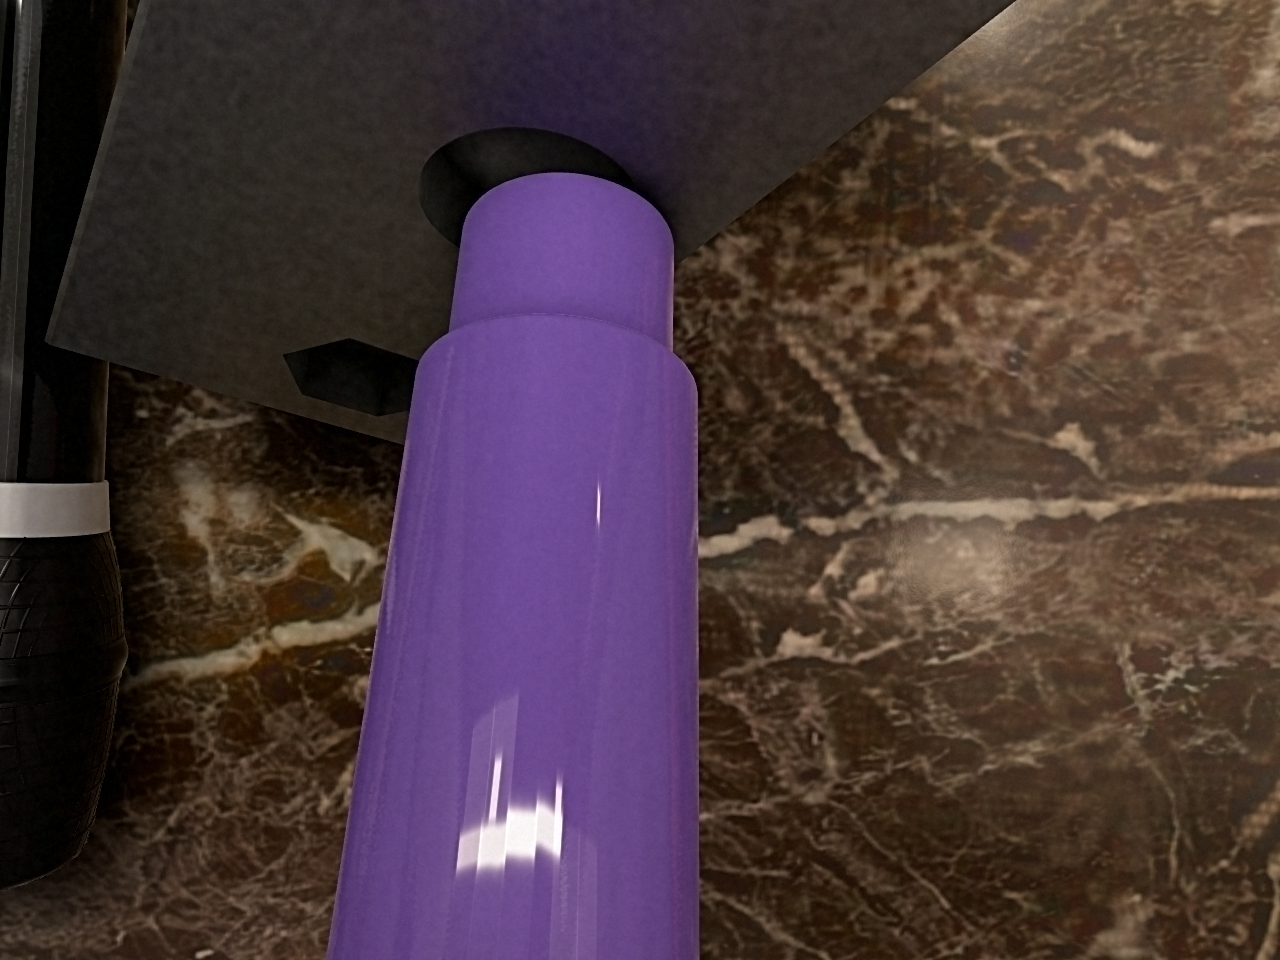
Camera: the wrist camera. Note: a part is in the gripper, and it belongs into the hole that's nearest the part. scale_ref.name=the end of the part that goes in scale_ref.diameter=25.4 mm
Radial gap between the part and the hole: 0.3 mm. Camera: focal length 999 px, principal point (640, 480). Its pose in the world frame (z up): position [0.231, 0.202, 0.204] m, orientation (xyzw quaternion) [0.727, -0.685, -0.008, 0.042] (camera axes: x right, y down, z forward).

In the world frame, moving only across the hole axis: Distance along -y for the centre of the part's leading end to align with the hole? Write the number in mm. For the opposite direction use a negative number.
-5
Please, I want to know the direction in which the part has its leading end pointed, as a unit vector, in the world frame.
[0.89, 0.00, -0.46]
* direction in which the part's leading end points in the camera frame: [0.03, -0.92, 0.40]
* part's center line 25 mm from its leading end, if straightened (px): (555, 424)
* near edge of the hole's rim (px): (534, 128)
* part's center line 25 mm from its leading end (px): (555, 424)
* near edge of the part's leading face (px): (577, 167)
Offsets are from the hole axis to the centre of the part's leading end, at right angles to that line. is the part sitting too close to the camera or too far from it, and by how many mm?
too far from the camera, 3 mm
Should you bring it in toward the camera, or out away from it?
In toward the camera
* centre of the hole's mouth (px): (530, 206)
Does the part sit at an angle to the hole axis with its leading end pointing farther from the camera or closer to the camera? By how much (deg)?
0 degrees
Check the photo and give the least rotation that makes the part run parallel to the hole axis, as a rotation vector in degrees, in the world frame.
[0, 0, 0]
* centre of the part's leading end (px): (569, 238)
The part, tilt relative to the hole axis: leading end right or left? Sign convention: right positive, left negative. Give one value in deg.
0
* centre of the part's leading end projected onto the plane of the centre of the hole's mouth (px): (570, 228)
